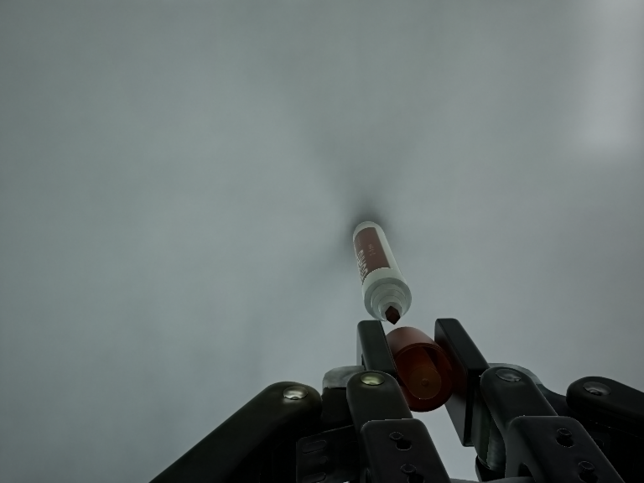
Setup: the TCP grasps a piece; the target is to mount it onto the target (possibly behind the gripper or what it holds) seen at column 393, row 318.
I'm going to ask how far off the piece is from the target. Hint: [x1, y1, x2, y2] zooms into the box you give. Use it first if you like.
[360, 280, 500, 420]
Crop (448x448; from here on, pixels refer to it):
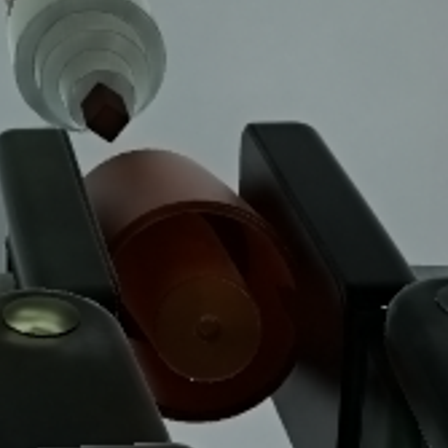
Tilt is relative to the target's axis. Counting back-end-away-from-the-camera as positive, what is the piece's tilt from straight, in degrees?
-12 degrees
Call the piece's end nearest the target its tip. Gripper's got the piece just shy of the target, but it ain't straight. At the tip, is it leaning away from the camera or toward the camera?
Away
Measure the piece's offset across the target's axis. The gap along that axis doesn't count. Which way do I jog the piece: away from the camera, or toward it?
toward
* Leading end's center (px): (148, 236)
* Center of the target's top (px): (108, 124)
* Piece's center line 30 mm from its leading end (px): (208, 328)
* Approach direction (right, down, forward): [0.01, -0.27, 0.96]
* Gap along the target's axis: 11 mm
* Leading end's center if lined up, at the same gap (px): (121, 166)
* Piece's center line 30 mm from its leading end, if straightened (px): (201, 404)
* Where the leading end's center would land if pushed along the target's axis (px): (134, 190)
